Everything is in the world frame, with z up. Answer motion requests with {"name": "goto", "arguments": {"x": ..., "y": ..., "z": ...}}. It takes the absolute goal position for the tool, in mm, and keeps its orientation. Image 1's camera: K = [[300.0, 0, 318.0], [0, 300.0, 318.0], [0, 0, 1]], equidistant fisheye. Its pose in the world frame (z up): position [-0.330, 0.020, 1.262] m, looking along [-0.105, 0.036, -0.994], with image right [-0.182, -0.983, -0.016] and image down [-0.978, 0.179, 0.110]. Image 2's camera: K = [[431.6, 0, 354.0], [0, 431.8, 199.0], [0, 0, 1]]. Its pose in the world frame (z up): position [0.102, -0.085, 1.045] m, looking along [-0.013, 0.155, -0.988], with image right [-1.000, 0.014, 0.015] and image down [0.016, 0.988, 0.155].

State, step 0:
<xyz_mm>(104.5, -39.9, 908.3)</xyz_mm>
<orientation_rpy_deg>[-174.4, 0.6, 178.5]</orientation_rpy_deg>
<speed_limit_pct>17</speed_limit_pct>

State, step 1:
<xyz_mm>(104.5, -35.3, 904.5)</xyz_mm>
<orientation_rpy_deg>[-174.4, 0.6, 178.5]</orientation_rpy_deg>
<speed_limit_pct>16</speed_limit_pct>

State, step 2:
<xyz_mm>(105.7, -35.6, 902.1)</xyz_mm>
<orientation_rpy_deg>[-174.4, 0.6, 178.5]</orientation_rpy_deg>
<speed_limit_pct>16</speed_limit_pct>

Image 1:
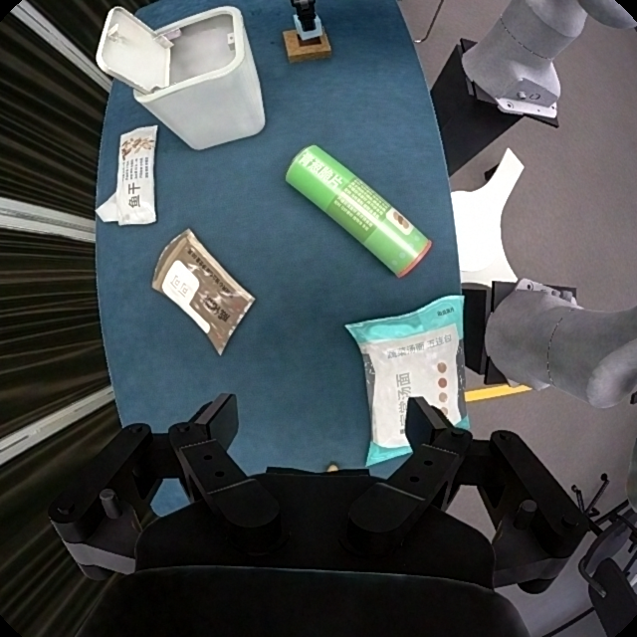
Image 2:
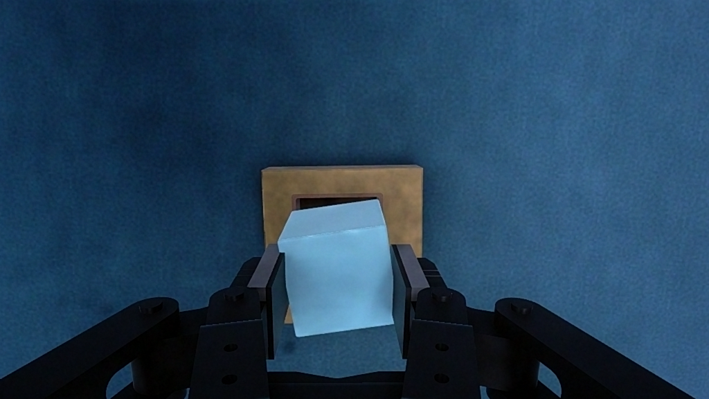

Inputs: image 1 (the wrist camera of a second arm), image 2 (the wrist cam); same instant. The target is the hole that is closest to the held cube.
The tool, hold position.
{"name": "goto", "arguments": {"x": 105.7, "y": -35.6, "z": 902.1}}
